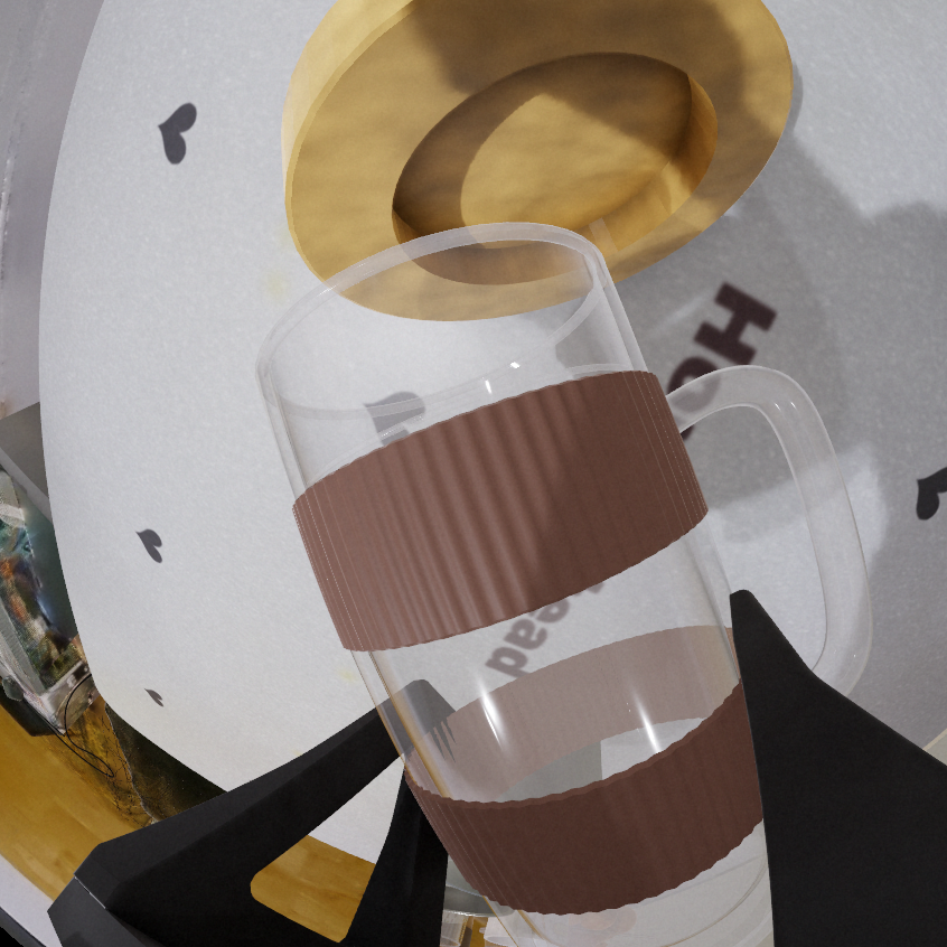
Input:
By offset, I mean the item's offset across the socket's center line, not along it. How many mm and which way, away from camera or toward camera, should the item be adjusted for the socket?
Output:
2.0 mm toward the camera.

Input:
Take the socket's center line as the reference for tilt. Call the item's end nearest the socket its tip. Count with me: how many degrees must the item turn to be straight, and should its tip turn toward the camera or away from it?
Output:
2 degrees, away from the camera.

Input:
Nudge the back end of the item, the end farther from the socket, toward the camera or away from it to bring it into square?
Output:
Toward the camera

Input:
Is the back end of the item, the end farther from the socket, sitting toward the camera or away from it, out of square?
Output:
Away from it

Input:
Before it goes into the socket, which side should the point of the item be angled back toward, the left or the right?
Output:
It should be angled back toward the right.

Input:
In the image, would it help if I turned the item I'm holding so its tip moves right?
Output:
Yes

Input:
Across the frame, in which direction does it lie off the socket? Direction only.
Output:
left

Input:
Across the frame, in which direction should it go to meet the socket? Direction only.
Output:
right
